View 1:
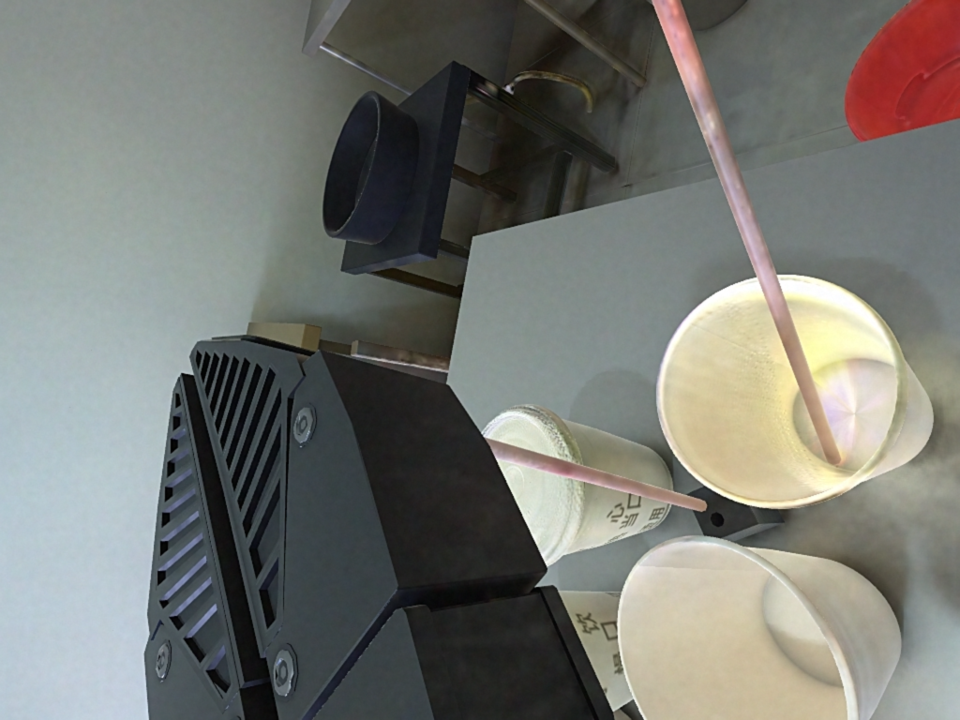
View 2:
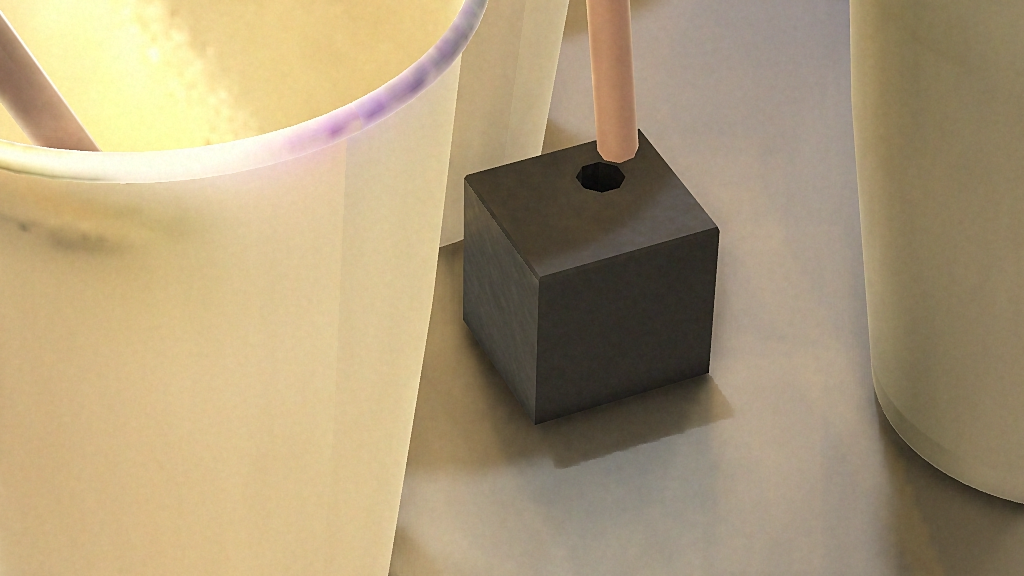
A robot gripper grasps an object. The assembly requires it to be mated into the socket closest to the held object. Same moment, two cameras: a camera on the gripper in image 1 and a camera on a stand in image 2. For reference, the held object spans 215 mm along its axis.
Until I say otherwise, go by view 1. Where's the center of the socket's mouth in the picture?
[717, 519]

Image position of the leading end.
[701, 505]

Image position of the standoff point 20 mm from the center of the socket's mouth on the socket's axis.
[694, 520]

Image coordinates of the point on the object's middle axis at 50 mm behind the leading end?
[647, 490]

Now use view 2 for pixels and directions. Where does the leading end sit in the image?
[618, 149]

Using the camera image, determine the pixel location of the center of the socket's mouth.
[600, 177]

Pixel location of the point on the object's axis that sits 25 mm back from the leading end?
[609, 18]

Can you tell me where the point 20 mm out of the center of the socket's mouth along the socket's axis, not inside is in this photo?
[605, 63]

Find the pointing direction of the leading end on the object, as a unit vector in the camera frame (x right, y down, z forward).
[0.07, 0.67, 0.74]

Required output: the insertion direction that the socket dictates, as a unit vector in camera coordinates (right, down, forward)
[-0.02, 0.76, 0.64]

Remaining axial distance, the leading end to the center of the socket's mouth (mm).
10.0 mm

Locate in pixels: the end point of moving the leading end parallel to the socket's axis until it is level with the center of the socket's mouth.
[615, 205]

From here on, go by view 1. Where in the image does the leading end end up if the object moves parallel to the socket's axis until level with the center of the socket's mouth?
[712, 505]

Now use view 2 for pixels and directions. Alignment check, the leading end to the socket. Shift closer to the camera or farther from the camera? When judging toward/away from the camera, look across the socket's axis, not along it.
Farther

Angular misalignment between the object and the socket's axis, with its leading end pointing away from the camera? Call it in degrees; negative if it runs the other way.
+8

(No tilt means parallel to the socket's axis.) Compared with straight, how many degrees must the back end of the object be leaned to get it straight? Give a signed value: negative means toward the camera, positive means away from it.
+8°

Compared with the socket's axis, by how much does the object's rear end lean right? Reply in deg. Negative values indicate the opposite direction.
-5

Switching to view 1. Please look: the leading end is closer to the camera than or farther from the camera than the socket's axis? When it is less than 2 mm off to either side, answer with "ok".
ok

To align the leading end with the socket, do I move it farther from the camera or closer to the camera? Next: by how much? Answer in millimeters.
Closer, 1.2 mm

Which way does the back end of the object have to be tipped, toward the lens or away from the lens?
Away from the lens

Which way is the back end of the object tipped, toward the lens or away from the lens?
Toward the lens
